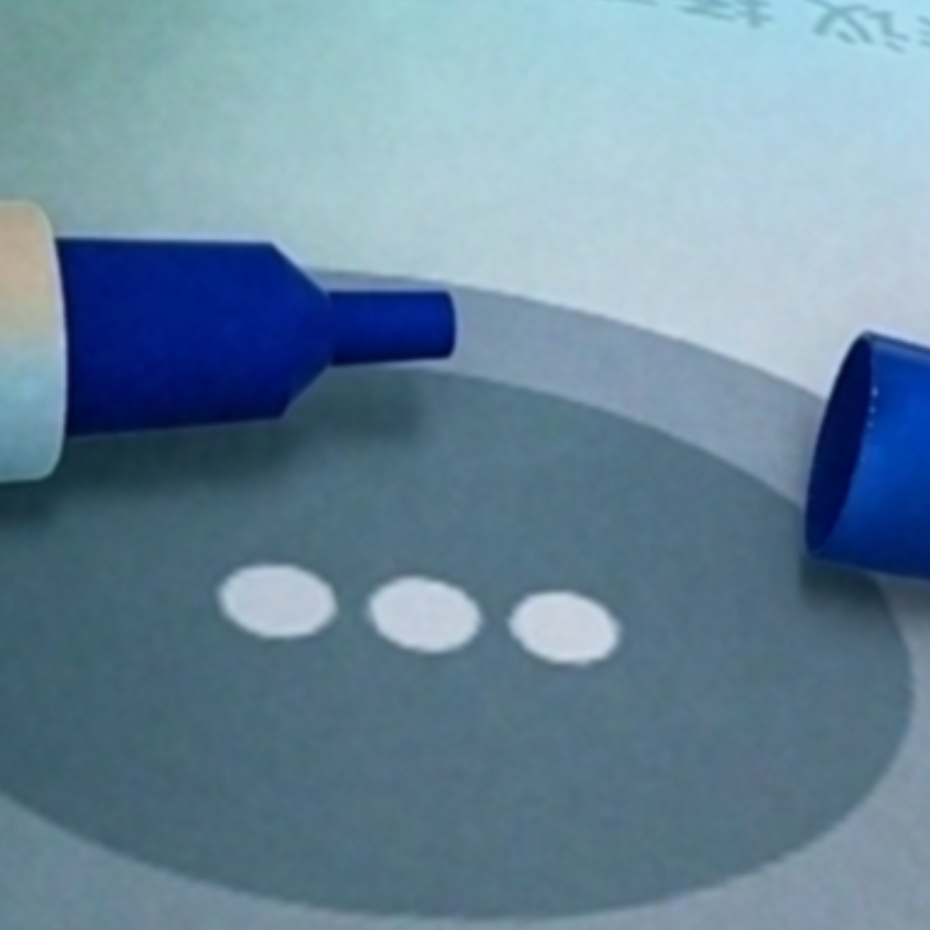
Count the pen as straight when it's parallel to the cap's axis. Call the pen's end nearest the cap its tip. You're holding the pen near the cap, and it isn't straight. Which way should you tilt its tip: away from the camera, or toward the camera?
toward
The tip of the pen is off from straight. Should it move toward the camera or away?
toward
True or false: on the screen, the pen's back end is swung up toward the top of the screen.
False
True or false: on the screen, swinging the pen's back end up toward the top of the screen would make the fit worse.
False
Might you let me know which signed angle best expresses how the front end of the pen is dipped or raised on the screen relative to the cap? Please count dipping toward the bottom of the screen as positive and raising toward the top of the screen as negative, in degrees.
-15°
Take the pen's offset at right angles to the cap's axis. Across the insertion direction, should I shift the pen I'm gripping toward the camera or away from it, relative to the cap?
I should shift it away from the camera.
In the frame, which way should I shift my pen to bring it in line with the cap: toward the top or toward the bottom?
bottom
